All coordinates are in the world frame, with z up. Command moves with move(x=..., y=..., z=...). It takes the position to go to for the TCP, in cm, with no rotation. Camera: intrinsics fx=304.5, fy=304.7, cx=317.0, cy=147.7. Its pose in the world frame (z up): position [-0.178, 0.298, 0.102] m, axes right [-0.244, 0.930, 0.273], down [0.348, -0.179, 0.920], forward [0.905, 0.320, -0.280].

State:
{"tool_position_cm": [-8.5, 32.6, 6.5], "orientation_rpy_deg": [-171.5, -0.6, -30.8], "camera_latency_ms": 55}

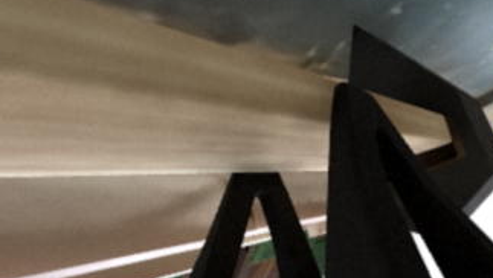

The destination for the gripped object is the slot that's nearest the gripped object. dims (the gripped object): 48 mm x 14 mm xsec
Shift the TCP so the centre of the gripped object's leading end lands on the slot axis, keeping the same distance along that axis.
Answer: move(x=-8.2, y=32.4, z=7.1)
